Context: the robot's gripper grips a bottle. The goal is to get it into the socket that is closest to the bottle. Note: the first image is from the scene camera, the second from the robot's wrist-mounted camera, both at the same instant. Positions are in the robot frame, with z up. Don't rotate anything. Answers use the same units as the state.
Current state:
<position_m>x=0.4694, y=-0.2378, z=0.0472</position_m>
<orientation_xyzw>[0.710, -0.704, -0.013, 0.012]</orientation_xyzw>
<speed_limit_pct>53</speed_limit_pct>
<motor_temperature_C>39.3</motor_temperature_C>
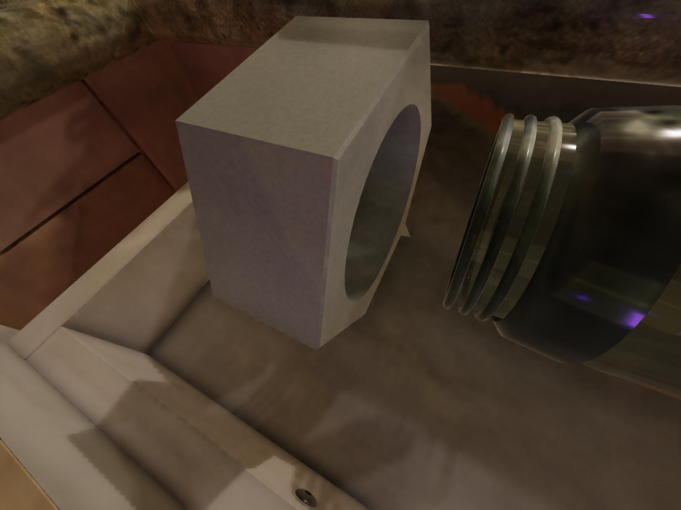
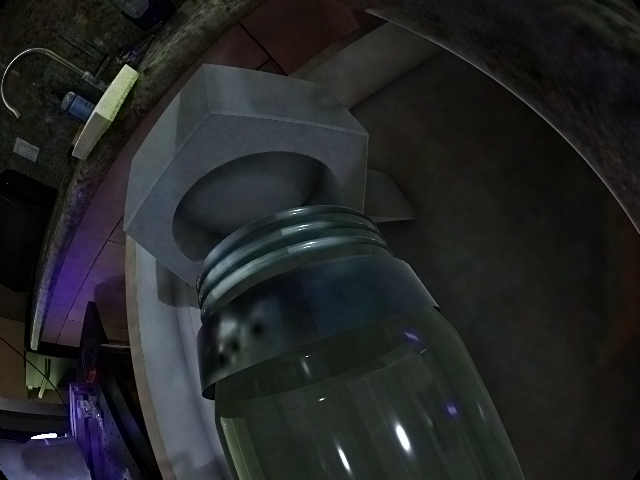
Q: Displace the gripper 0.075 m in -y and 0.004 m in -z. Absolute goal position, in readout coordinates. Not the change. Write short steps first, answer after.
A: Now at x=0.4694, y=-0.2378, z=0.0472
Move by x=0.0000, y=-0.0750, z=-0.0040
x: 0.4694 + 0.0000 = 0.4694
y: -0.2378 - 0.0750 = -0.3128
z: 0.0472 - 0.0040 = 0.0432
Answer: x=0.4694, y=-0.3128, z=0.0432
